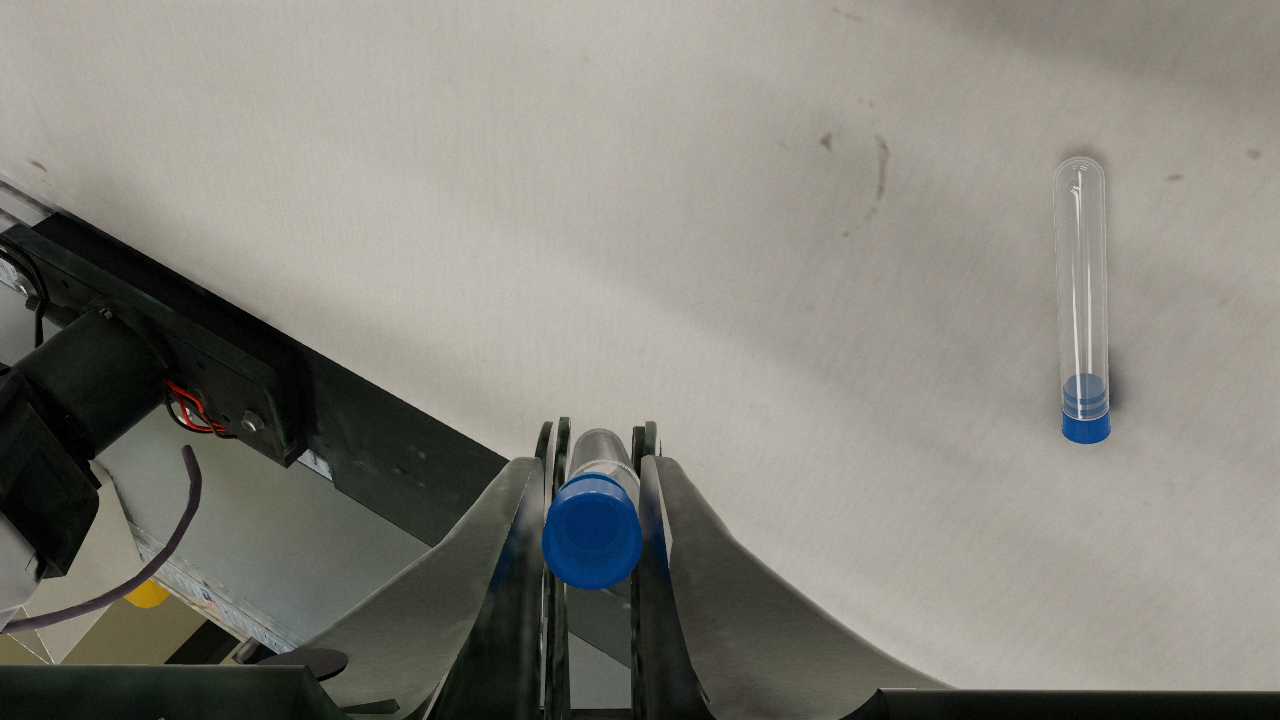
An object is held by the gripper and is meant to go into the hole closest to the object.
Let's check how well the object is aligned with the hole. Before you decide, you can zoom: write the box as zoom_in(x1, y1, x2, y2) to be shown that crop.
zoom_in(490, 380, 700, 590)
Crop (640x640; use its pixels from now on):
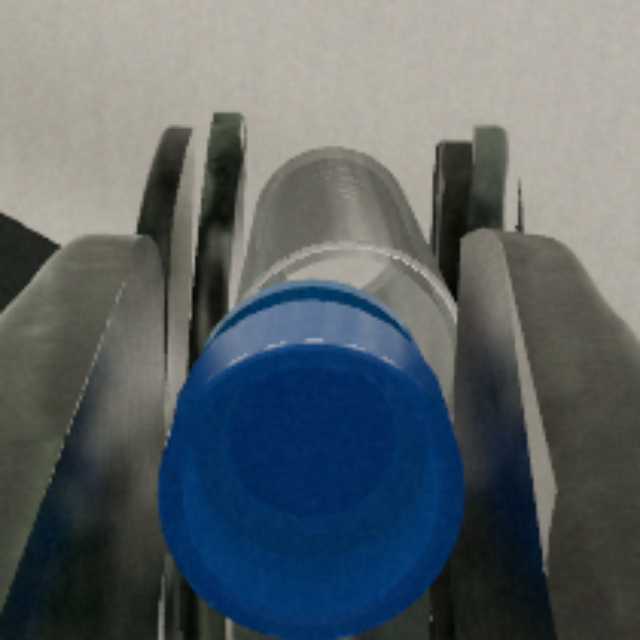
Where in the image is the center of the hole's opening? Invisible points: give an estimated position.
(347, 364)
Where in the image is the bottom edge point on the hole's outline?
(347, 481)
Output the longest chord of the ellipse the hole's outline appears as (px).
235 px
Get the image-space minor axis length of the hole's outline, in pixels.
230 px
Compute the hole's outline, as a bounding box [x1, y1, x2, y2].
[231, 248, 463, 479]
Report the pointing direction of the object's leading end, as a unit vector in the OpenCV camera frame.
[-0.05, -0.13, 0.99]
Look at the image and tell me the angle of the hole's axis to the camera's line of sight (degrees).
8°
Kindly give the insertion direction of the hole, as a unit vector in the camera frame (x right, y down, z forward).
[-0.05, 0.00, 1.00]
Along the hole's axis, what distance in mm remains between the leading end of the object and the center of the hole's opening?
Unclear from nearly end-on: probably 1 to 17 mm. A side view would help.
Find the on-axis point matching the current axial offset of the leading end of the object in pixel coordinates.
(349, 377)
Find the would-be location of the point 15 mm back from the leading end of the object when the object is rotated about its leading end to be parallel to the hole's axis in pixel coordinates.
(312, 436)
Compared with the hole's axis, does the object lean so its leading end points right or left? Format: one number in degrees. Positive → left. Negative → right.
0
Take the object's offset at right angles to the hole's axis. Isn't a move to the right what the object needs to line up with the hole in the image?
Yes
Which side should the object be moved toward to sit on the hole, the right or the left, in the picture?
right
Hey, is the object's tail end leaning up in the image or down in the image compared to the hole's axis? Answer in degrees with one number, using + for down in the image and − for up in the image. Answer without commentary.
8
